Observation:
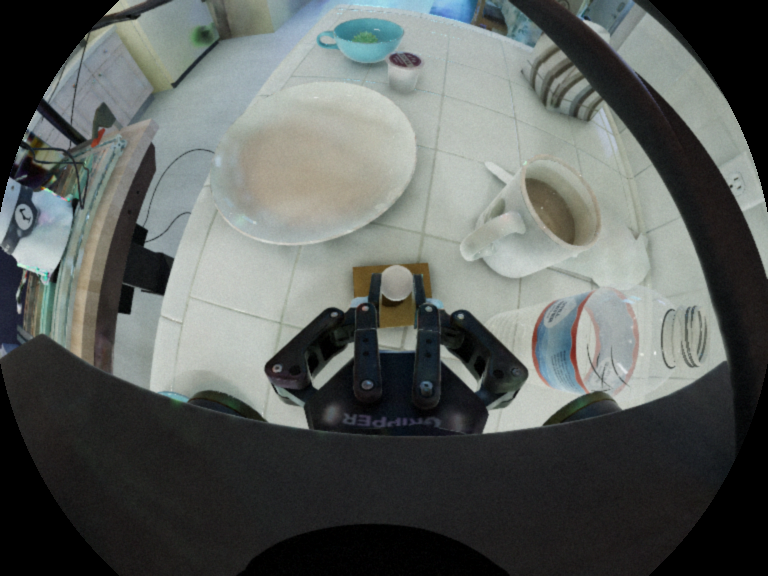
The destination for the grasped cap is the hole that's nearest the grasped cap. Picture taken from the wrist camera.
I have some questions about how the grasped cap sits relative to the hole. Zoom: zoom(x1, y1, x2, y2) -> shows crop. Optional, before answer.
zoom(350, 240, 450, 340)
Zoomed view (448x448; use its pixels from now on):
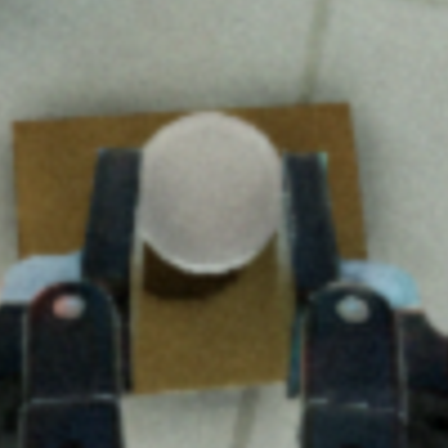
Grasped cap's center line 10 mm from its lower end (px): (209, 190)
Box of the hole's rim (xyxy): [101, 144, 259, 301]

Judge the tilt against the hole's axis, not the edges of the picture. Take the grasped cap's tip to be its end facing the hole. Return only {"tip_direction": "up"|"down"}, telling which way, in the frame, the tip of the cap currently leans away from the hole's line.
{"tip_direction": "up"}
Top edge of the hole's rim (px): (180, 144)
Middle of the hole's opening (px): (180, 222)
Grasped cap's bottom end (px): (207, 196)
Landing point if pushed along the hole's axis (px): (192, 224)

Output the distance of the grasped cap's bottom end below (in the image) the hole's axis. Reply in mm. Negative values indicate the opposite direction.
0.5

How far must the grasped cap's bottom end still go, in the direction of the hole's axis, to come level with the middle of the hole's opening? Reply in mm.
Can't tell exactly from nearly end-on: probably 13 to 37 mm. A look from the side would settle it.
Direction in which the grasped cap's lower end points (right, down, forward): [0.02, 0.08, 1.00]
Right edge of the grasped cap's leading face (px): (283, 197)
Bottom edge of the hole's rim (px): (181, 301)
